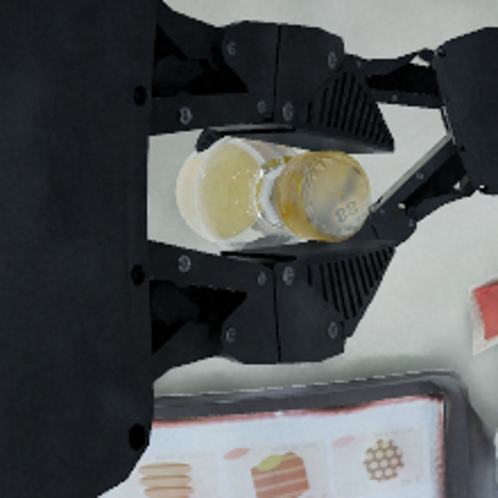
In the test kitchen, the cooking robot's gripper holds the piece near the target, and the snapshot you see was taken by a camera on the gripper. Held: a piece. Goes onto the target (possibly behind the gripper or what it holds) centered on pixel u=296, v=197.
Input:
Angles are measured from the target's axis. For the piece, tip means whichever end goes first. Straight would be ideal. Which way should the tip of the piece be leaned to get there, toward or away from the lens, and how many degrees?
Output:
Away from the lens, 15°

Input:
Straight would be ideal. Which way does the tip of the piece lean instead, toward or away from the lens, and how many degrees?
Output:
Toward the lens, 15°

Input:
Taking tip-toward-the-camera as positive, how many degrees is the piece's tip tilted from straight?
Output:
15 degrees
